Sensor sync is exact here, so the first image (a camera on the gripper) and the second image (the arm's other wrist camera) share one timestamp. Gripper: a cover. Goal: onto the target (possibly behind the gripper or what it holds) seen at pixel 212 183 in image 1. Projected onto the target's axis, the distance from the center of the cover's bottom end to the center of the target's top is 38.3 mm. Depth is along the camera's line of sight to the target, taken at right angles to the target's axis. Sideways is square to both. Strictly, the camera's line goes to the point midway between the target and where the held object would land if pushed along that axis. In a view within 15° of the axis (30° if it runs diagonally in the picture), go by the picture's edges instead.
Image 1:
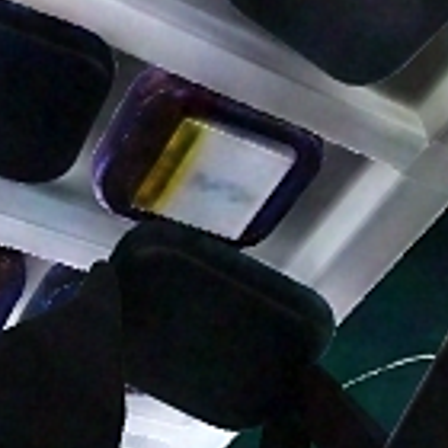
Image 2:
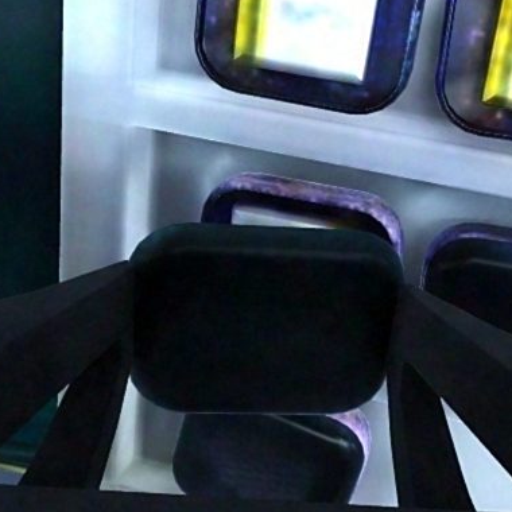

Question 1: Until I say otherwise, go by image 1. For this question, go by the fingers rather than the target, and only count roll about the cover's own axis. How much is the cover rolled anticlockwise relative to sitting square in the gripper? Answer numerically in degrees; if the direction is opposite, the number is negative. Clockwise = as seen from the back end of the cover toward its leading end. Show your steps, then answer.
Across its leading end, its midline runs from [96, 278] to [301, 380]
Square in the fingers, that would run from [97, 277] to [300, 381]
So it's rolled about 1° anticlockwise
So: 1
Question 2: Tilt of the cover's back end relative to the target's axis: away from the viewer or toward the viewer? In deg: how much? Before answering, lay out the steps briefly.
If it were straight, the cover would be seen about 49° from end-on
It's seen about 33° from end-on
Its back end leans 49 - 33 = 16° toward the viewer, so its leading end points away from the viewer
So: Toward, 16°
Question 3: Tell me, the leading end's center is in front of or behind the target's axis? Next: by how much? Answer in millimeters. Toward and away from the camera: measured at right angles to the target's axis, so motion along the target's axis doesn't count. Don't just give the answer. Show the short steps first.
Image 1: leading end at [201, 330], target at [212, 183]
Image 2: leading end at [264, 322], target at [287, 271]
Let g be the gap along the axis, d the offset away from image 1's camera, and s the offset to the right in image 1
s ≈ -9.4 mm
In image 1 it looks 27.2 mm out along the axis: 0.64 g + 0.77 d + 0.03 s = 27.2
In image 2 it looks 9.4 mm out along the axis: 0.48 g - 0.42 d + 0.77 s = 9.4
Solving: g = 38.1 mm, d = 4.0 mm
So: Behind, 4.0 mm
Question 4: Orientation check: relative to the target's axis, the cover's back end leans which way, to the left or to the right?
Left
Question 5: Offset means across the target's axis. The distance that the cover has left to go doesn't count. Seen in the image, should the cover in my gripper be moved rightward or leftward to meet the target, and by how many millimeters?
Rightward, 9.4 mm
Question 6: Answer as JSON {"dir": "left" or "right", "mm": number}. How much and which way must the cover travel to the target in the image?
{"dir": "right", "mm": 9.4}
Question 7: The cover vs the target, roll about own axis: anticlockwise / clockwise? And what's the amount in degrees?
0°
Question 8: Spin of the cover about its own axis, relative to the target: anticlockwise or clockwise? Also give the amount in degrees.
0°
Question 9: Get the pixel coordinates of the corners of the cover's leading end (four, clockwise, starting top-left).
[141, 200], [357, 310], [252, 442], [56, 348]
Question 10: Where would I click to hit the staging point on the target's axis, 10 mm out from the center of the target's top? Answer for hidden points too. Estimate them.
[220, 212]
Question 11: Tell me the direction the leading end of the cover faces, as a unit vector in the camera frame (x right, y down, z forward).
[0.13, -0.54, 0.83]
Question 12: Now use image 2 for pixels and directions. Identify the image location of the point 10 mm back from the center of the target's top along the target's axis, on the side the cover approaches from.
[276, 291]
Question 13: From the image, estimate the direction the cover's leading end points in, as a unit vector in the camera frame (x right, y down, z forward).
[-0.10, -0.42, 0.90]
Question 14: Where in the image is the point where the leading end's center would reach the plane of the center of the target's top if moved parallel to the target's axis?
[312, 239]
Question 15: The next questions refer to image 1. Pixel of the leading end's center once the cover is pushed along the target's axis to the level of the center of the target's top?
[175, 206]
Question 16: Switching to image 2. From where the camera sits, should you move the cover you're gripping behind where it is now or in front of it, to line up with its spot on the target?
Behind
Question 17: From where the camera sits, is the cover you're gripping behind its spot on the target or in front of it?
In front
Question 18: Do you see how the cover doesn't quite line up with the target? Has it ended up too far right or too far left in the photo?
It's ended up too far right.
